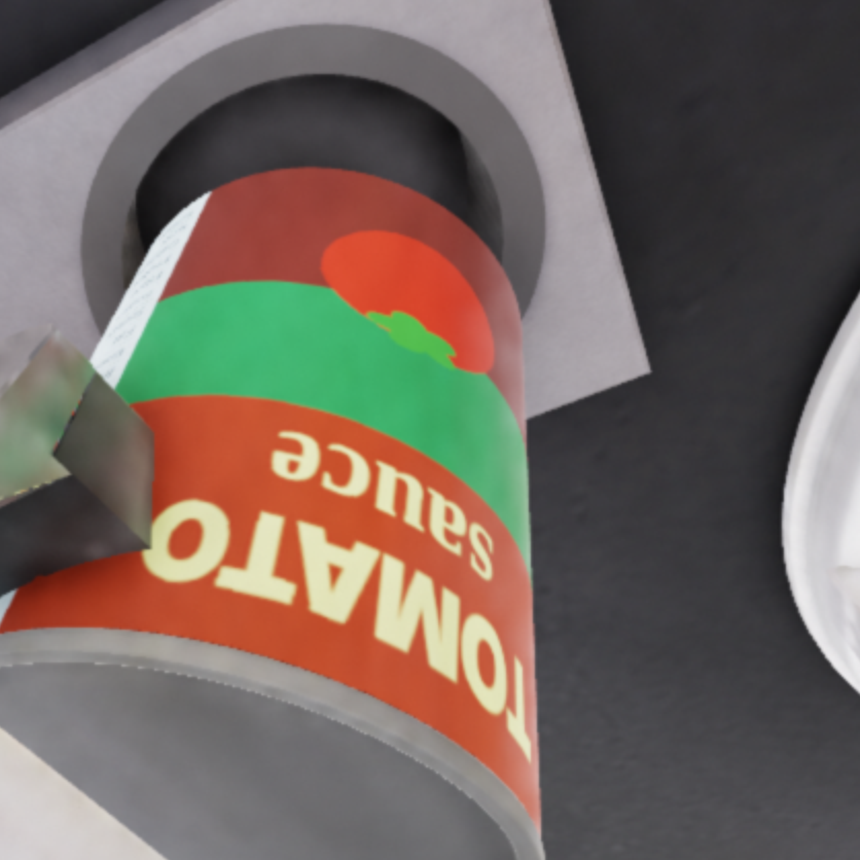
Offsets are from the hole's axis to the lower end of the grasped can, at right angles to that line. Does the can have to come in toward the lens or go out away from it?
in
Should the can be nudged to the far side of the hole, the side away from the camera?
No
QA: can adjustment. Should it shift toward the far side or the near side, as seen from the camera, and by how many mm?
Near side, 5.1 mm
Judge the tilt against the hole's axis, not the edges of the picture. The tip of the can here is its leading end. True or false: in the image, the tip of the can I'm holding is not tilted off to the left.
True
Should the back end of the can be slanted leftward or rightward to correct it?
It should be slanted rightward.
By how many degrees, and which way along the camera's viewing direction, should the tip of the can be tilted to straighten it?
4° away from the camera
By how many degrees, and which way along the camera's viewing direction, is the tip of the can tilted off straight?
4° toward the camera
